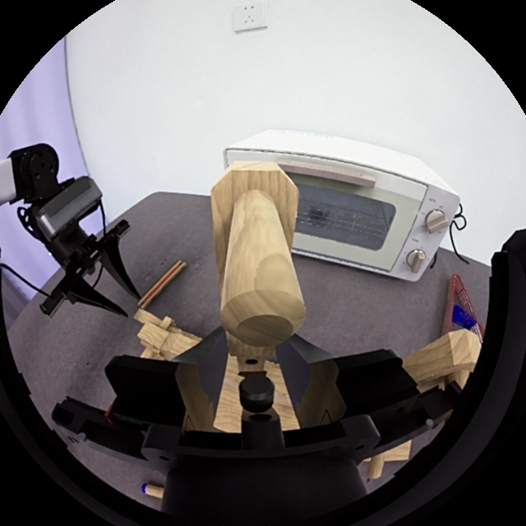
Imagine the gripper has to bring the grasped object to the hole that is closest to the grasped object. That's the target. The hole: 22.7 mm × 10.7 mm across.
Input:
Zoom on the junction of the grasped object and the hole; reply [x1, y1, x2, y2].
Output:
[200, 300, 300, 400]
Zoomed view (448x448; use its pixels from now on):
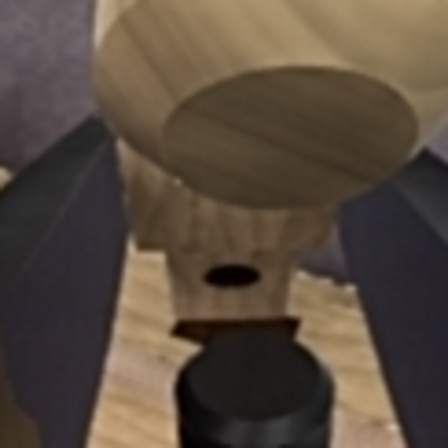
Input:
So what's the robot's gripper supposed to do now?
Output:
Swing the grasped object's top 5° to the left and 7° nearer to the camera, pivoting on its lower end. Roll it 22° clockwise, as seen from its top. Shift the grasped object 2.7 mm nearer to the camera. Then slide it straight in.
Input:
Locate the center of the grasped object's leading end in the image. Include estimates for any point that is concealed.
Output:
(231, 297)
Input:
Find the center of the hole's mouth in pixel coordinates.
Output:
(235, 327)
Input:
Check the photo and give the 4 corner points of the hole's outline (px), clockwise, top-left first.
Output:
(190, 285), (300, 320), (282, 370), (170, 334)
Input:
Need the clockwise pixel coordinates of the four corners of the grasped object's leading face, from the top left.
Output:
(172, 274), (287, 272), (291, 318), (172, 321)
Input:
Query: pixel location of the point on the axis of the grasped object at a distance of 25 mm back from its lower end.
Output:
(231, 235)
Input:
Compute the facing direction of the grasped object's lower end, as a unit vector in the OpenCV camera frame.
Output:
[-0.05, 0.80, 0.60]
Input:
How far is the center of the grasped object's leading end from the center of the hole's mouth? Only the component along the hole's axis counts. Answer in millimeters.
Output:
Hard to tell at this size: roughly 0 to 17 mm. A closer look would settle it.
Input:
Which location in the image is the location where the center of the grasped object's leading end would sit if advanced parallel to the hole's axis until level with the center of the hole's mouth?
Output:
(234, 315)
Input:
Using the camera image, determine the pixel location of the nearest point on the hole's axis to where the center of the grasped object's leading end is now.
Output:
(231, 310)
